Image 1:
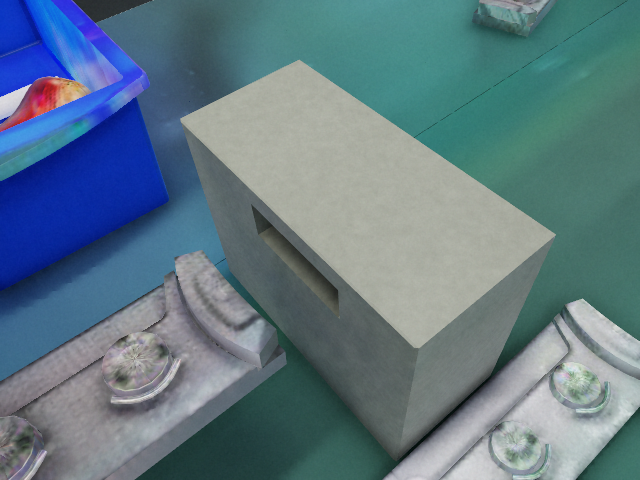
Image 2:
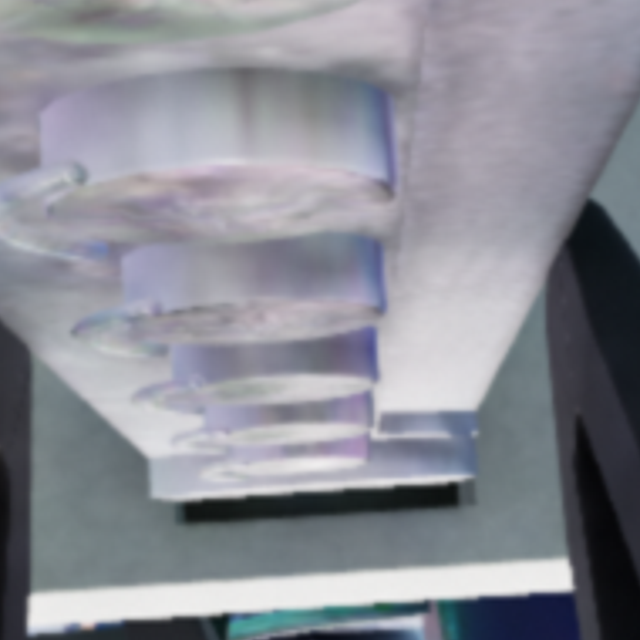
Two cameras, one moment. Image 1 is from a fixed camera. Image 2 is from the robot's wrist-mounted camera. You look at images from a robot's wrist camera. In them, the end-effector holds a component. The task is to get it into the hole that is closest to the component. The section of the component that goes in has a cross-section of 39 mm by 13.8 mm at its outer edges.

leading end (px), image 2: (312, 434)
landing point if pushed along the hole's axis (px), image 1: (297, 263)
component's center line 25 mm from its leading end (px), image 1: (157, 356)
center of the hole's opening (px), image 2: (323, 460)
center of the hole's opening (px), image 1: (293, 259)
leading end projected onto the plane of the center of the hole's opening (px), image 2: (310, 459)

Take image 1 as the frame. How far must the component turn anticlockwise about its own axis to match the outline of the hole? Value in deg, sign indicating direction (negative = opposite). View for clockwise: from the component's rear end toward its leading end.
0
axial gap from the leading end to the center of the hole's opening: 19.3 mm
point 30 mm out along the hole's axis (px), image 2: (328, 420)
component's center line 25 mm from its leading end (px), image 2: (308, 411)
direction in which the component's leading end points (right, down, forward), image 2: [-0.01, 0.25, 0.97]
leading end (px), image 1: (240, 301)

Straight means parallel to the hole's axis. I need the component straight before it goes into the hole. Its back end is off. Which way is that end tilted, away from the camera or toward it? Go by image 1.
Toward the camera.

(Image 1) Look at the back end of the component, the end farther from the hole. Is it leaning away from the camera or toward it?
Toward it

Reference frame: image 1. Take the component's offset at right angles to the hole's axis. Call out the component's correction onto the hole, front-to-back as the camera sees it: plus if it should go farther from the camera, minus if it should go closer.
+0.7 mm

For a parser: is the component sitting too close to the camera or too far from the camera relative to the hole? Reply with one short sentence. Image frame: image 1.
It is too close to the camera.

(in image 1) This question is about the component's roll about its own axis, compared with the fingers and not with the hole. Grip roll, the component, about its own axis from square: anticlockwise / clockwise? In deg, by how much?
0 deg

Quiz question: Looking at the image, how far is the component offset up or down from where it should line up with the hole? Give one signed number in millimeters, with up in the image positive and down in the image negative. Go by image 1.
-1.6 mm

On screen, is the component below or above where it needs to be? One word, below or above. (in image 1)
below
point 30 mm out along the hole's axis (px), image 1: (202, 319)

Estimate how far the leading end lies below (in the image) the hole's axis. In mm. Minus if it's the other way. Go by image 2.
-0.1

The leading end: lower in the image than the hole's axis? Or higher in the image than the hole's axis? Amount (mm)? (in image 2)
0.1 mm higher
